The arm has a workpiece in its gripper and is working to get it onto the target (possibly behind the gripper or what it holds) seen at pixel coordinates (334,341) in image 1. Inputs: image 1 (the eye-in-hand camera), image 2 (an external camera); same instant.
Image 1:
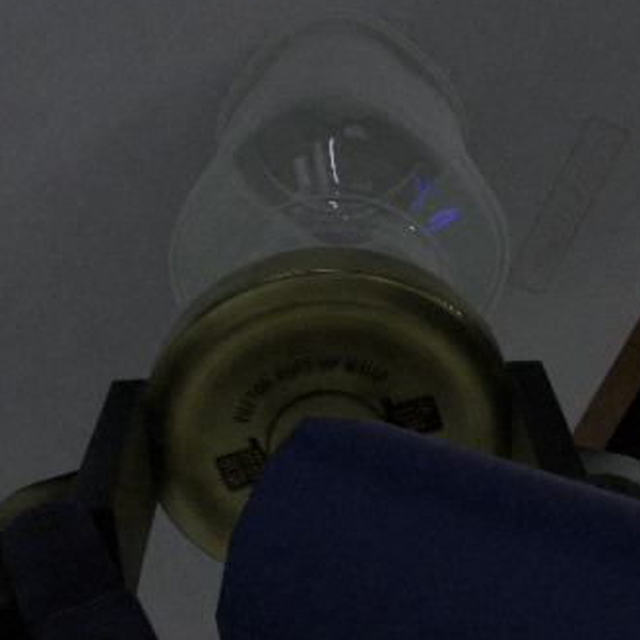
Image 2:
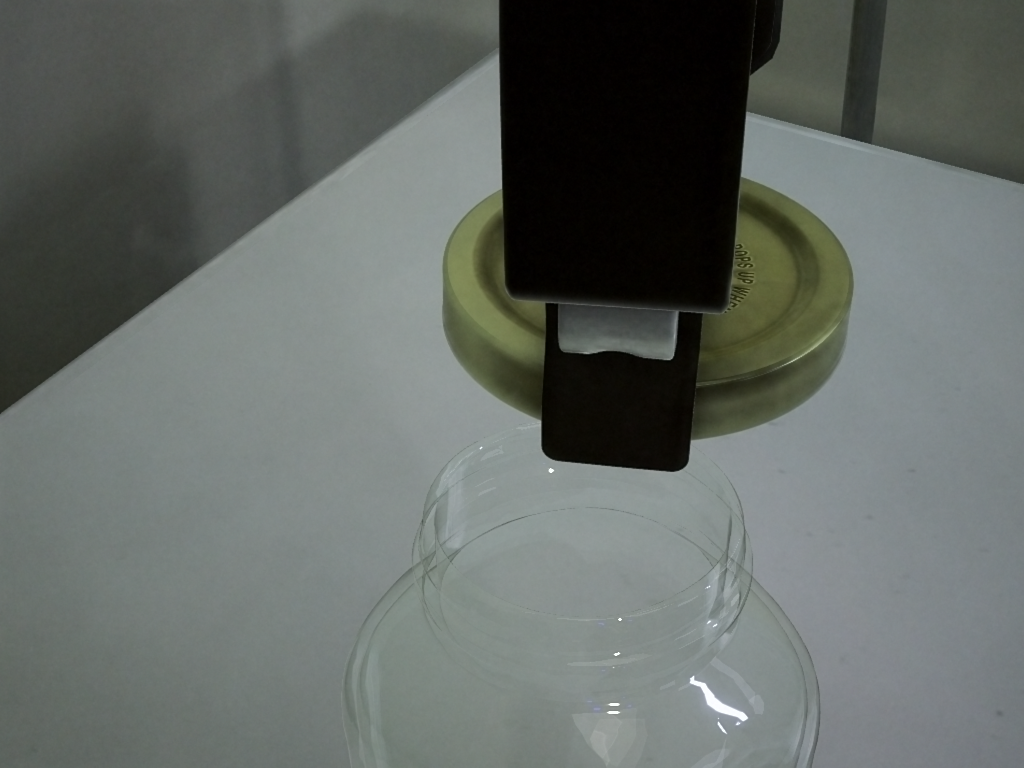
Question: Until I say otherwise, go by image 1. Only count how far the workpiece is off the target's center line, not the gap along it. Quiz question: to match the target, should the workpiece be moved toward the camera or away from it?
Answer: Away from it

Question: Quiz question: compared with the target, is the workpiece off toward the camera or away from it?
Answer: Toward it

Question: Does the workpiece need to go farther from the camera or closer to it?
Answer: Farther from the camera, by 9.4 mm.
